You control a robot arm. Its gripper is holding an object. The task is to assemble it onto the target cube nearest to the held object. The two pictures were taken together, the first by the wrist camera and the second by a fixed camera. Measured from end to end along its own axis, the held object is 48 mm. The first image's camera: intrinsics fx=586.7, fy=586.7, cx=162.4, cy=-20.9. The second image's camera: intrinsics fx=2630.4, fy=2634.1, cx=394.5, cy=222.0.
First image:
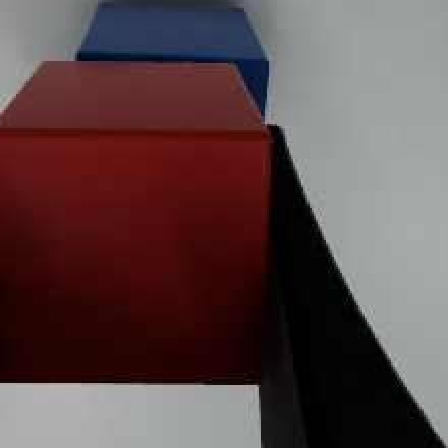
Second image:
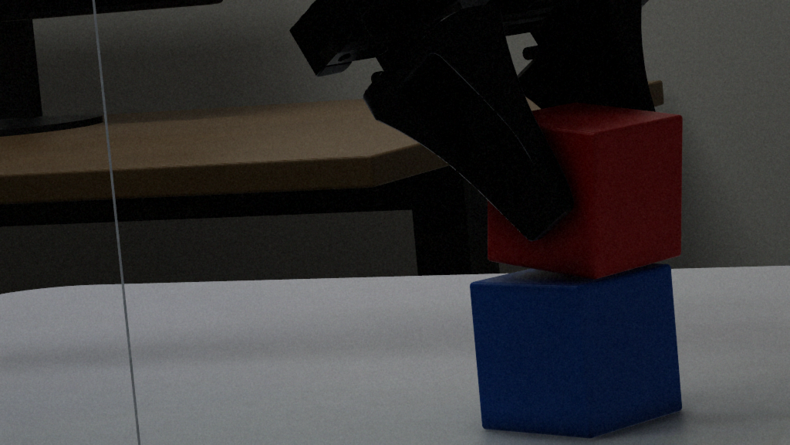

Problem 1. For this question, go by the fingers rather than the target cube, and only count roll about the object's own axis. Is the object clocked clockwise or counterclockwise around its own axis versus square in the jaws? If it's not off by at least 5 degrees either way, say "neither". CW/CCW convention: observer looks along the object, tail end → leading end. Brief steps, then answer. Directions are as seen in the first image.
Across its leading end, its midline runs from [41, 149] to [233, 151]
Square in the fingers, that would run from [41, 147] to [233, 153]
So it's rolled about 1° counterclockwise
Answer: neither

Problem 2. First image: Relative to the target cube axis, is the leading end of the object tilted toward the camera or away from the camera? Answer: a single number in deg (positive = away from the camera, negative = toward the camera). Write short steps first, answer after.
Leading end at [137, 150]
30 mm back along its center line: [132, 209]
If it were straight, that would be at [129, 226]
The difference has a component of 15.9 px toward the camera
At about 4.38 px/mm, that's 15.9 / 4.38 = 3.6 mm
Its tail end leans asin(3.6 / 30) = 7° that way, so its leading end points away from the camera
Answer: 7

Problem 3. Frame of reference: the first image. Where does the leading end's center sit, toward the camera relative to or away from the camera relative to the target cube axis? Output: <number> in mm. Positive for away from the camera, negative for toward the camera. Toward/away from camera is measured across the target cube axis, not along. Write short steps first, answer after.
The first image: leading end at [137, 150], target cube at [168, 145]
The second image: leading end at [584, 258], target cube at [570, 272]
Let g be the gap along the axis, d the offset away from the first image's camera, and s the offset to the right in the first image
s ≈ -7.8 mm
In the first image it looks 1.1 mm out along the axis: 0.48 g + 0.87 d + 0.04 s = 1.1
In the second image it looks 4.3 mm out along the axis: 0.99 g + 0.09 d - 0.1 s = 4.3
Solving: g = 3.6 mm, d = -0.4 mm
Answer: -0.4

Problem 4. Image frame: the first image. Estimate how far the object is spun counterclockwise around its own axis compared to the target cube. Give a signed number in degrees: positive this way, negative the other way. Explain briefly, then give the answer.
Across its leading end, its midline runs from [41, 149] to [233, 151]
Matched to the target cube, that would run from [41, 146] to [232, 154]
So it's rolled about 2° counterclockwise
Answer: 2
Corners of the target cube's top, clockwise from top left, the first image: [74, 52], [271, 61], [255, 233], [72, 224]
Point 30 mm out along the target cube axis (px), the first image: [168, 218]
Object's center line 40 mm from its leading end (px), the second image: [585, 141]
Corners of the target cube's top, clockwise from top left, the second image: [467, 282], [562, 260], [672, 263], [578, 286]
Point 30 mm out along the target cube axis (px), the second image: [562, 183]
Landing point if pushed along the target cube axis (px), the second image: [585, 269]
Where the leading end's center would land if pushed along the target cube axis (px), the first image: [138, 143]

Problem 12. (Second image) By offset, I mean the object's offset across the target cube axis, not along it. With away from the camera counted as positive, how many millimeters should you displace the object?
-5.7 mm

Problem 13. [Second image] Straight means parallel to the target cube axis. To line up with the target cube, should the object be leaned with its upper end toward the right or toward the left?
Its upper end should be leaned toward the left.

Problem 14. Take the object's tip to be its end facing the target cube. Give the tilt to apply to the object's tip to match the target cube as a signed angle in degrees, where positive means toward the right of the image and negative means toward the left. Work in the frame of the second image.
+5°
